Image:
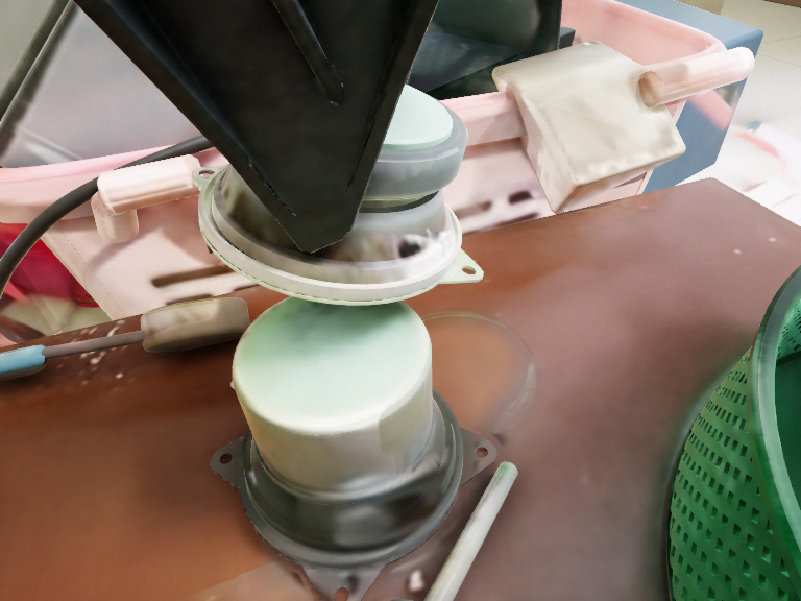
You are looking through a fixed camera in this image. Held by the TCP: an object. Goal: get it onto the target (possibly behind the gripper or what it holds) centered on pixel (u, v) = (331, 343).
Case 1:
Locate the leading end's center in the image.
[334, 223]
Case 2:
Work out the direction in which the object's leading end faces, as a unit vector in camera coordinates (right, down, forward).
[-0.20, 0.76, 0.61]
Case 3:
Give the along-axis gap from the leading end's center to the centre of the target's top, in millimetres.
21
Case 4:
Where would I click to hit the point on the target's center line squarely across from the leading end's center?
[320, 286]
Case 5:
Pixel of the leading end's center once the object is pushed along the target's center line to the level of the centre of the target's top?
[343, 277]
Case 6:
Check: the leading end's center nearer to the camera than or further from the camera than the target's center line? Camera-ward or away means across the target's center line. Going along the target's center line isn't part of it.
further
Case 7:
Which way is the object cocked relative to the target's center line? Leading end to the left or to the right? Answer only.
left
